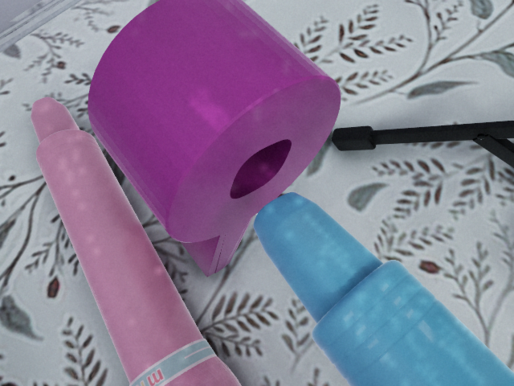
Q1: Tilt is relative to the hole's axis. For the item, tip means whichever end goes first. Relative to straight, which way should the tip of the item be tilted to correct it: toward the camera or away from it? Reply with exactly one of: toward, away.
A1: toward

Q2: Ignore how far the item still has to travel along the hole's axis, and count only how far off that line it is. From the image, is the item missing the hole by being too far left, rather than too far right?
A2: Yes

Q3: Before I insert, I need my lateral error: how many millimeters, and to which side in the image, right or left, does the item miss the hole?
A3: 6 mm, left

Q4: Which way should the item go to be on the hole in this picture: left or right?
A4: right

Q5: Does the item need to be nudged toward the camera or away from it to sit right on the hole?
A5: Away from it

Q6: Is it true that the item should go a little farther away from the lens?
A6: Yes

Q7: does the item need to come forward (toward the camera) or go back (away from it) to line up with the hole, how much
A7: back, 6 mm
